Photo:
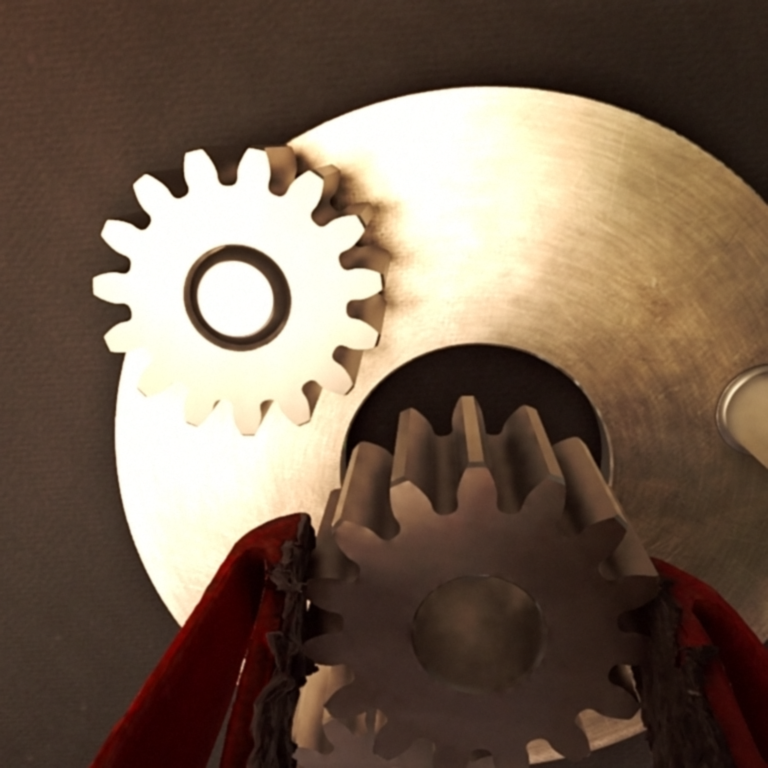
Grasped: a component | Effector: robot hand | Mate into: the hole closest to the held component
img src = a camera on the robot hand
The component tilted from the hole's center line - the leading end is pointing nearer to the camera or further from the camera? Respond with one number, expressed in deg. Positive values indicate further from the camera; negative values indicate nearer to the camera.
1.5

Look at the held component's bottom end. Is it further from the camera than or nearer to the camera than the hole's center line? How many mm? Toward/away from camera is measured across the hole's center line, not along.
5.9 mm nearer

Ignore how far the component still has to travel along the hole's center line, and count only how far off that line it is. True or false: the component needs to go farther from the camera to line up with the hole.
True

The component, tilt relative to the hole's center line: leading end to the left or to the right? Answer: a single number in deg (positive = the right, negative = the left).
1.0

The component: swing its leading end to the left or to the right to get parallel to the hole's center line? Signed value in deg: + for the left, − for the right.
1.0
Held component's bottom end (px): (469, 534)
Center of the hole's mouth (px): (475, 474)
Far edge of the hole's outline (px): (492, 590)
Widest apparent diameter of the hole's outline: 268 px
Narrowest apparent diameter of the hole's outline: 243 px
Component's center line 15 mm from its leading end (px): (474, 588)
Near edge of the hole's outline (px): (455, 345)
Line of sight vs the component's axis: 27.0 deg
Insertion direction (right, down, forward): [0.04, -0.30, 0.95]
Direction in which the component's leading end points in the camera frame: [0.06, -0.28, 0.96]
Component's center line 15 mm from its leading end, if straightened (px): (477, 590)
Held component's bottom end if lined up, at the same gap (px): (491, 567)
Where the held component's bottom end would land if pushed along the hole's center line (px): (458, 447)
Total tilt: 1.8 deg
